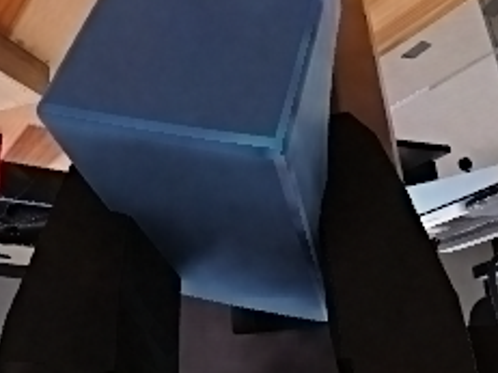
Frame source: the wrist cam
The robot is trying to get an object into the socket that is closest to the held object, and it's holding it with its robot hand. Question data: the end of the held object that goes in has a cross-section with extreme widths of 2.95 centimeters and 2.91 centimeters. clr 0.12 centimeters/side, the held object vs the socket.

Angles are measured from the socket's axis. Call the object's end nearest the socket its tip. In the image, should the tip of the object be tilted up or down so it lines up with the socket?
up
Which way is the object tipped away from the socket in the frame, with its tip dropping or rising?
dropping
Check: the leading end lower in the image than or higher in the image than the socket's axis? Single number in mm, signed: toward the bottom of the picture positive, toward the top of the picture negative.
-1.3
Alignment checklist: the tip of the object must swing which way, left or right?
right
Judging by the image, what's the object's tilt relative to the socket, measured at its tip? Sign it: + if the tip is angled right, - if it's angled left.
-6°
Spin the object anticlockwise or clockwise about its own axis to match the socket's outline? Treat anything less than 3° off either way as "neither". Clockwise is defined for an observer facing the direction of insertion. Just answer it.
anticlockwise
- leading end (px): (272, 239)
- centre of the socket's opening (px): (292, 260)
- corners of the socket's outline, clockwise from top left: (222, 204), (351, 181), (371, 318), (232, 335)
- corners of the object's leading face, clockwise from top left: (222, 164), (360, 181), (331, 324), (179, 294)
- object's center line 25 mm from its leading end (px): (246, 179)
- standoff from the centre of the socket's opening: 24.1 mm
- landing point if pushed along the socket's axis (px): (300, 254)
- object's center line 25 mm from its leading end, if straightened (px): (229, 215)
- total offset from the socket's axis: 2.1 mm
